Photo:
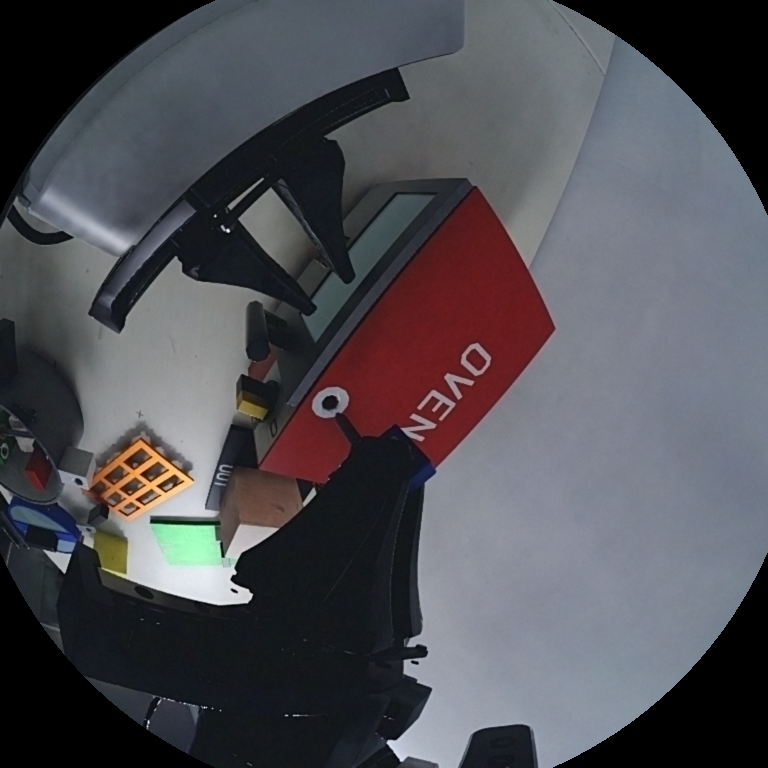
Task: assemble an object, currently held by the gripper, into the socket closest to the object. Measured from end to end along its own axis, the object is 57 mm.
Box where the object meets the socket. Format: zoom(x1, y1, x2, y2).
zoom(290, 350, 390, 450)
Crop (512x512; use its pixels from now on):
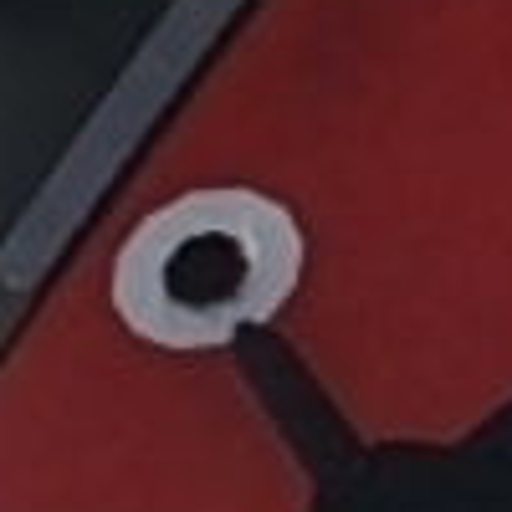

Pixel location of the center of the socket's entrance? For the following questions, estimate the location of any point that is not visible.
(208, 271)

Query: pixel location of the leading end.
(241, 326)

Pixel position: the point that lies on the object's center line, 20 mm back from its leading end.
(328, 451)

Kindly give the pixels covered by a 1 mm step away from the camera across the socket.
7.3

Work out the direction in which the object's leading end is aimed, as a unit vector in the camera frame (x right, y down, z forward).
[-0.50, -0.47, 0.73]

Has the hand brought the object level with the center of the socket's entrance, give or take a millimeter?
No

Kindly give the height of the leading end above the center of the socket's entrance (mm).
10.3 mm

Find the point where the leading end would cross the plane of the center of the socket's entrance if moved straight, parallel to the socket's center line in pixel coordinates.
(212, 264)

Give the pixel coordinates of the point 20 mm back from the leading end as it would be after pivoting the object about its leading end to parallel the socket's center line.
(309, 467)

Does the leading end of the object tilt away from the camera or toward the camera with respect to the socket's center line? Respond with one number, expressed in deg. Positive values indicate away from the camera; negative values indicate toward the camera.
+2

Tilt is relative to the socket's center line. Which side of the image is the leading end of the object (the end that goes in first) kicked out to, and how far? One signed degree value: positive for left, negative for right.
6°

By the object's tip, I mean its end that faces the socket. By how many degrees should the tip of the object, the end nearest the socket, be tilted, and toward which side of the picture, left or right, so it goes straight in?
6° to the right
